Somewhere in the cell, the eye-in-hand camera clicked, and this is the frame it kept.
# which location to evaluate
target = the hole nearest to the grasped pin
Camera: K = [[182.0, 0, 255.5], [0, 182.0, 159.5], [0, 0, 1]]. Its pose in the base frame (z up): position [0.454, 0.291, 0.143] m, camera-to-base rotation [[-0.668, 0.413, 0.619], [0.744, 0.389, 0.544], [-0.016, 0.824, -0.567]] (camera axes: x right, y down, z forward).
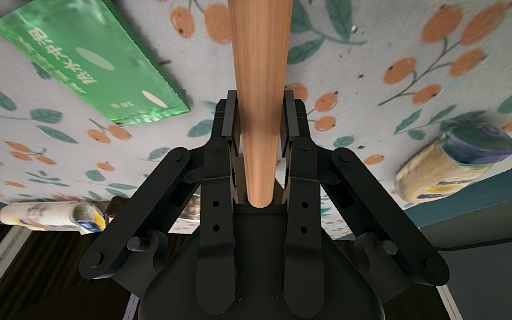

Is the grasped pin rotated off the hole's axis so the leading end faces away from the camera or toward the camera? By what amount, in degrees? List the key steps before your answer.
Leading end at (260,196)
50 mm back along its center line: (260,166)
If it were straight, that would be at (257,172)
The difference has a component of 6.5 px away from the camera
At about 1.0 px/mm, that's 6.5 / 1.0 = 6.5 mm
Its tail end leans asin(6.5 / 50) = 7° that way, so its leading end points toward the camera
So: 7° toward
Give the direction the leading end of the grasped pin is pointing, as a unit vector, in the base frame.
[0.72, 0.68, 0.13]
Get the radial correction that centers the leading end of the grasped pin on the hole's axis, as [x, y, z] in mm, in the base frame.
[1.3, -1.3, 0.2]
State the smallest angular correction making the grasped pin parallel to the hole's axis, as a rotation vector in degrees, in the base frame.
[-5, 5, 2]
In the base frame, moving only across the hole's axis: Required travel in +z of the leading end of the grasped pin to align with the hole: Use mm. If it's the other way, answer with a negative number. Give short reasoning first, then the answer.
Move right ≈ -1.8 mm, along [-0.71, 0.70, -0.10]
Move away from the camera ≈ 0.0 mm, along [0.07, -0.07, -0.99]
z: -1.8 × -0.1 + 0.0 × -0.99 = 0.2 mm
So: 0.2
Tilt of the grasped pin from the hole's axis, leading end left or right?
Left
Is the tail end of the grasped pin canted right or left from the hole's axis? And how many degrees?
3° right
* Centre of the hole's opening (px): (258,198)
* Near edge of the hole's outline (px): (259,211)
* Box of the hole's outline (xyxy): [245, 186, 271, 211]
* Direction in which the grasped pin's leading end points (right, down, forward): [0.02, 0.67, 0.74]
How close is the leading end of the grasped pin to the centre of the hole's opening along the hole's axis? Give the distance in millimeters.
Unclear from this far: about 0 to 15 mm. A closer look would help.
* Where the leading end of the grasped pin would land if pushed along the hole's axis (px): (260,198)
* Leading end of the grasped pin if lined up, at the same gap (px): (258,197)
